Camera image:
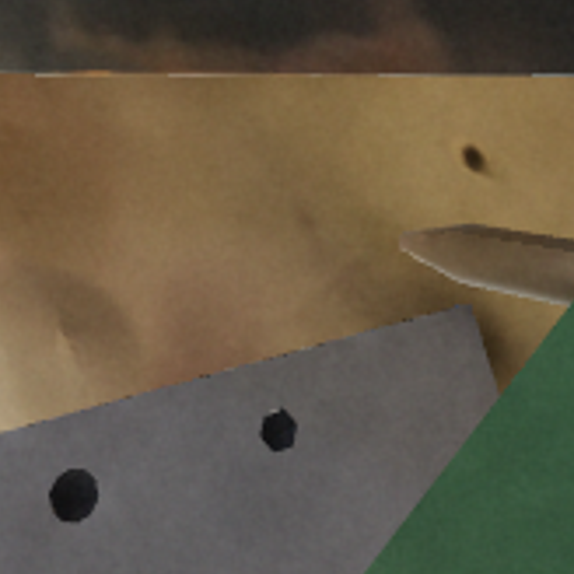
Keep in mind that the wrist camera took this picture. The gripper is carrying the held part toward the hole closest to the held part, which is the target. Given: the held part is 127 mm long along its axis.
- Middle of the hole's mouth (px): [74, 495]
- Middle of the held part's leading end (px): [406, 241]
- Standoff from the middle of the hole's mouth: 93 mm
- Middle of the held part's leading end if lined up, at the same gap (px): [405, 280]
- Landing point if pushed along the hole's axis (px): [79, 463]
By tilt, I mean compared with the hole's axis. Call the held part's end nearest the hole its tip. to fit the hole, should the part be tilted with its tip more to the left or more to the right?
right
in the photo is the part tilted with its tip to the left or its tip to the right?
left
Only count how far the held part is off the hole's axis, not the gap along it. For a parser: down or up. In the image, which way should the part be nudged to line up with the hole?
down
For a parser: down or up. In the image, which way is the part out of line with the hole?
up
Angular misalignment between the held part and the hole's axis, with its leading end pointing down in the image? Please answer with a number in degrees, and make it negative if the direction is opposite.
-23.5
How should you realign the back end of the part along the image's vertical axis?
Tilt it up
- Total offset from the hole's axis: 4 mm
